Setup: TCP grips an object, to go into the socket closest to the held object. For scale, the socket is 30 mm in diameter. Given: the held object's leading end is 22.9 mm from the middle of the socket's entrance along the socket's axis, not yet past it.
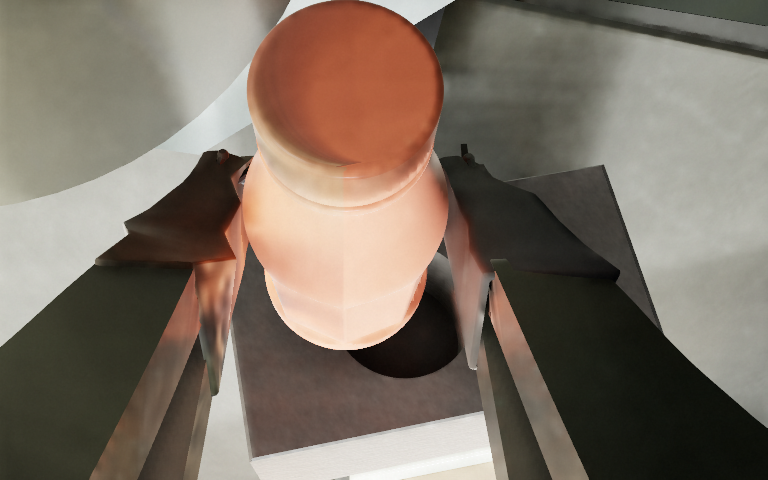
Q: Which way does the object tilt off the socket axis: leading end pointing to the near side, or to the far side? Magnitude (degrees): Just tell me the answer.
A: Far side, 7°

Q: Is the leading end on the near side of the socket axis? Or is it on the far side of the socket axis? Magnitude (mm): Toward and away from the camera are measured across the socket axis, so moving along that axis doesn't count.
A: Near side, 3 mm

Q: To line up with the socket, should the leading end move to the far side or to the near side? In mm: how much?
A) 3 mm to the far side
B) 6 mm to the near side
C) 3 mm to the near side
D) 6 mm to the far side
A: A

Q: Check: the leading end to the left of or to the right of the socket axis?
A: Left

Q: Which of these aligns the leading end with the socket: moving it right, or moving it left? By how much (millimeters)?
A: Right, 12 mm

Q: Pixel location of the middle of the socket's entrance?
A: (403, 308)

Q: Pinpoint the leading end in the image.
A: (346, 272)

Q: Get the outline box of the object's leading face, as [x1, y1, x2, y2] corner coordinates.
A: [267, 198, 424, 351]

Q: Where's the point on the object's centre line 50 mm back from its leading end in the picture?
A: (344, 177)

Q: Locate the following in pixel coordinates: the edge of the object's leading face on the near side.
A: (335, 350)

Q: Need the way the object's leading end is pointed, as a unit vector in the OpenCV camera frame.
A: [-0.04, 0.28, 0.96]

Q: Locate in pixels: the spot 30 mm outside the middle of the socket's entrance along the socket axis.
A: (415, 253)

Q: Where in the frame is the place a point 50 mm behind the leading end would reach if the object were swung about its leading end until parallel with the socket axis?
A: (350, 133)

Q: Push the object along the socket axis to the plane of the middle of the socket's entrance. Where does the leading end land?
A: (345, 312)

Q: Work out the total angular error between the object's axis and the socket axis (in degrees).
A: 7°

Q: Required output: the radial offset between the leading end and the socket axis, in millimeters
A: 12 mm
